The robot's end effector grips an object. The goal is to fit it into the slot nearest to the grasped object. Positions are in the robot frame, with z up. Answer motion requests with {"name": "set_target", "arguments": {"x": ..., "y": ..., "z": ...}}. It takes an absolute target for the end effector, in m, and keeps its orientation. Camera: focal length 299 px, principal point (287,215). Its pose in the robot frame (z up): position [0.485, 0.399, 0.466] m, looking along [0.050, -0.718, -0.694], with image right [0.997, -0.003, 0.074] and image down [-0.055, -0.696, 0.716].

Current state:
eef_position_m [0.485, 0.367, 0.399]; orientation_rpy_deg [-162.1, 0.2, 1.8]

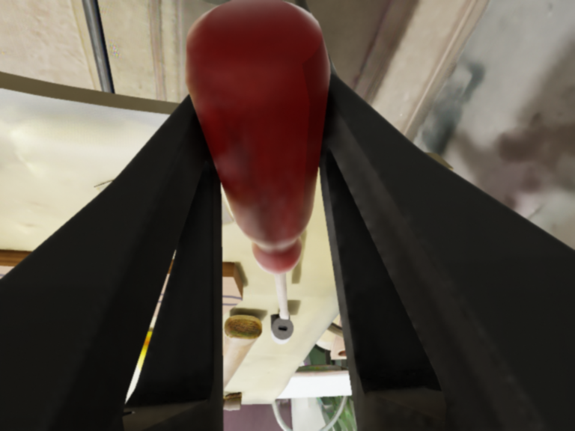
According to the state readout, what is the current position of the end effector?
[0.485, 0.367, 0.399]
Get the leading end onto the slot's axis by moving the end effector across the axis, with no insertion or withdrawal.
{"name": "set_target", "arguments": {"x": 0.485, "y": 0.366, "z": 0.402}}
